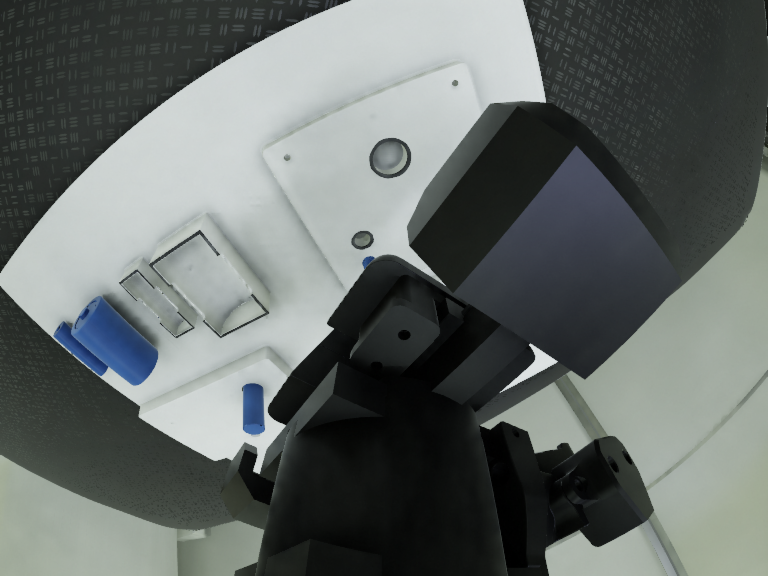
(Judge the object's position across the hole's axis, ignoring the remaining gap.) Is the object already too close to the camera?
No
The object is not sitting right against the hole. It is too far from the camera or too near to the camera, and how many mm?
Too far from the camera, by 5.7 mm.
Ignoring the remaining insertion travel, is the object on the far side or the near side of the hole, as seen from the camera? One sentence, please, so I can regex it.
It is on the far side.
